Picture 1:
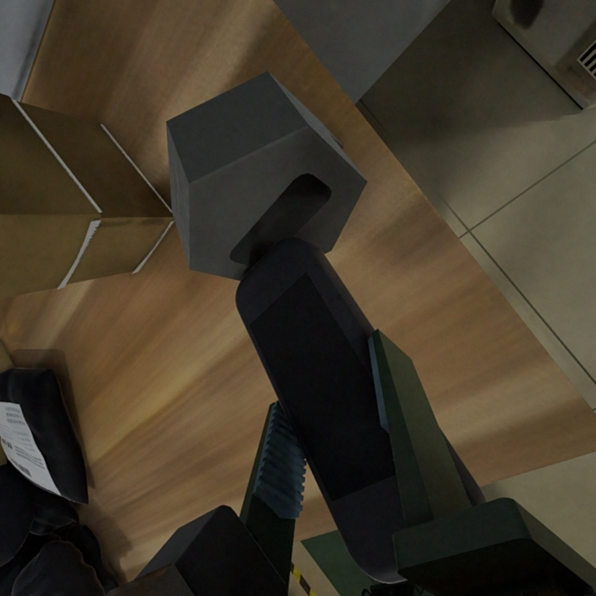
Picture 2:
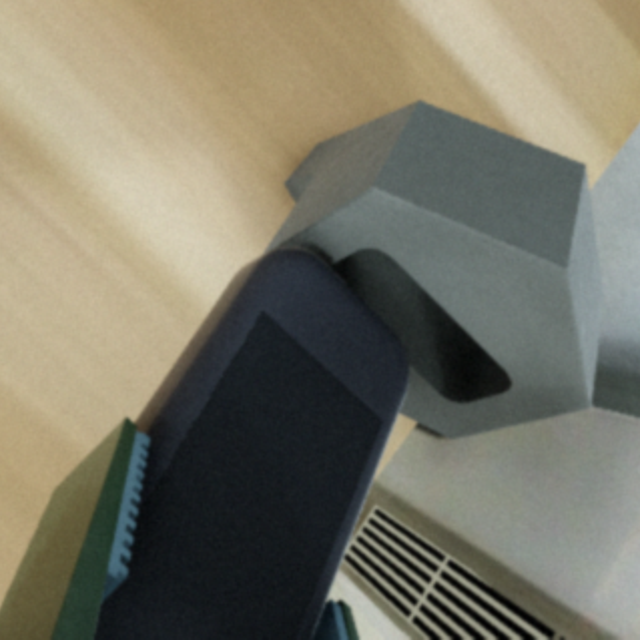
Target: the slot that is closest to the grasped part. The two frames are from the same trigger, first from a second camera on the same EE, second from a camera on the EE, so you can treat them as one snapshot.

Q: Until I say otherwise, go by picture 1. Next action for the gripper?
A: Swing the grasped part's rear end 3° left and 3° towards the camera, pivoting on its leading end. Shift the grasped part 15.2 mm right and 21.4 mm towards the camera. Then guide it straight in.
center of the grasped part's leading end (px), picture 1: (268, 262)
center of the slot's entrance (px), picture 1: (279, 226)
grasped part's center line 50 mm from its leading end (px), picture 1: (305, 330)
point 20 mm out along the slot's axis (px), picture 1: (292, 252)
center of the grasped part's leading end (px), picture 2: (338, 297)
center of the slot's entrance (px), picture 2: (416, 329)
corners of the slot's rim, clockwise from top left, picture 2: (315, 273), (375, 240), (522, 387), (452, 406)
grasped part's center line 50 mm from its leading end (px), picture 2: (267, 434)
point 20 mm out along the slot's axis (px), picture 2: (397, 379)
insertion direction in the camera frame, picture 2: [0.41, -0.56, 0.72]
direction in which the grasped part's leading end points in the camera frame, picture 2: [0.44, -0.61, 0.67]
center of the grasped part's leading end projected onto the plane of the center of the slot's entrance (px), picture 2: (342, 289)
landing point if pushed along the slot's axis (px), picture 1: (266, 258)
